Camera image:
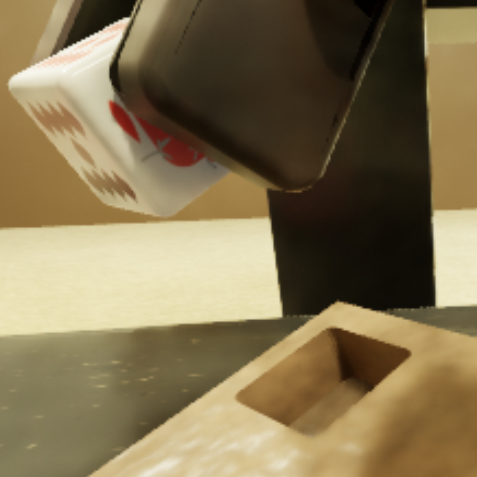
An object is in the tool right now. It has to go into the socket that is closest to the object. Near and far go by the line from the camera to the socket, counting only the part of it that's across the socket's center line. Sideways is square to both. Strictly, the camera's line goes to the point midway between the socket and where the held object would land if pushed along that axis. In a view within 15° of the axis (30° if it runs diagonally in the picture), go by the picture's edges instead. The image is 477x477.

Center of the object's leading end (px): (189, 175)
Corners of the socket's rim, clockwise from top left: (229, 398), (330, 325), (416, 351), (313, 440)
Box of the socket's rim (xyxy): [229, 325, 416, 440]
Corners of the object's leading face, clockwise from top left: (104, 209), (206, 138), (277, 141), (168, 223)
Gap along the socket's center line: 26.3 mm
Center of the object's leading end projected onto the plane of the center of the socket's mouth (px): (273, 353)
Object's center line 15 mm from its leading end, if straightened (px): (125, 40)
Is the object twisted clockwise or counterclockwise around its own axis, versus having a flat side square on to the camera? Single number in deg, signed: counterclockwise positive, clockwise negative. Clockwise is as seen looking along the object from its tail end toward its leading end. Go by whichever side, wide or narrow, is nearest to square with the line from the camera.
21
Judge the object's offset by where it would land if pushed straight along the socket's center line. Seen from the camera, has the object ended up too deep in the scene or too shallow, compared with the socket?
Too deep
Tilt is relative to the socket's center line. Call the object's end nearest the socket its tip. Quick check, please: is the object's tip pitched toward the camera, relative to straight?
No
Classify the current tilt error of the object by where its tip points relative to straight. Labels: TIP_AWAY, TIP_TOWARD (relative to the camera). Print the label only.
TIP_AWAY
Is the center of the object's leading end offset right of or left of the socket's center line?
Left
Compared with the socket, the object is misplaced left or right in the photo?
Left
